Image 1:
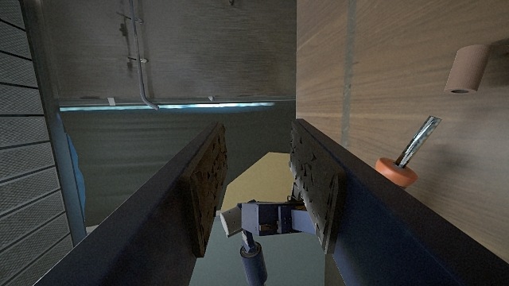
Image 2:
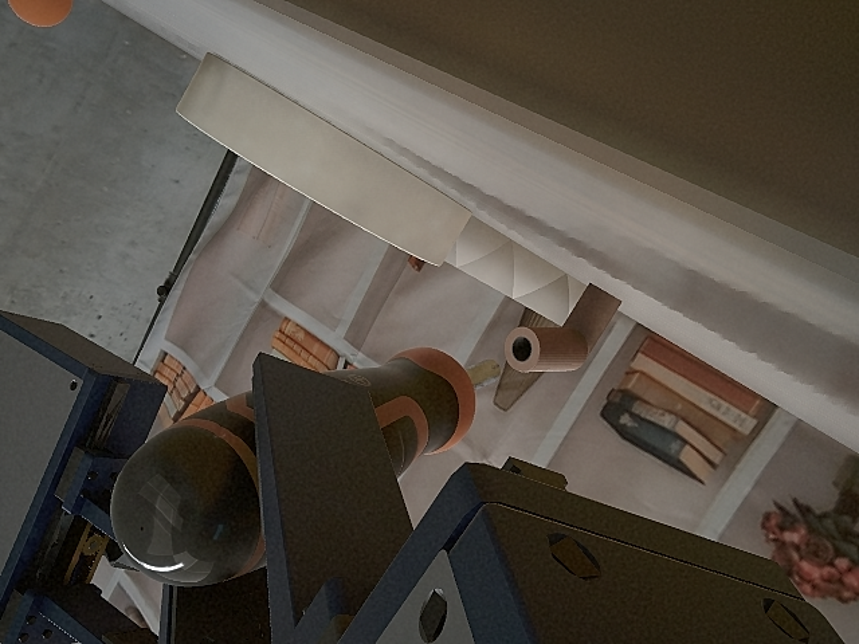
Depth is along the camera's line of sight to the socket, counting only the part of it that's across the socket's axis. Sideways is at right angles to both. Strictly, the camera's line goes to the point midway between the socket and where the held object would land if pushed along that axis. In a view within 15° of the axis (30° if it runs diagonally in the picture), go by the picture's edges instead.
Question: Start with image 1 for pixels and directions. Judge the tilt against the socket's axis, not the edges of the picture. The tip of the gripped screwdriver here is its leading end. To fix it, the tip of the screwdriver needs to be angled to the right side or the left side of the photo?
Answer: It needs to be angled to the left side.
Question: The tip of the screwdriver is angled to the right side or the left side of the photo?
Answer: It is angled to the right side.
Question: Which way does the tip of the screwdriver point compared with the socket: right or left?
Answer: Right
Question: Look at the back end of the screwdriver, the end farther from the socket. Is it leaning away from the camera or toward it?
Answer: Away
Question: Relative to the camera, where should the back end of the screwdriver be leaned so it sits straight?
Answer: Toward the camera
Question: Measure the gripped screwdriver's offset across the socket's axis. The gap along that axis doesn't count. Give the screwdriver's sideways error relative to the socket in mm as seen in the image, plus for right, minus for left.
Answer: -7.9 mm
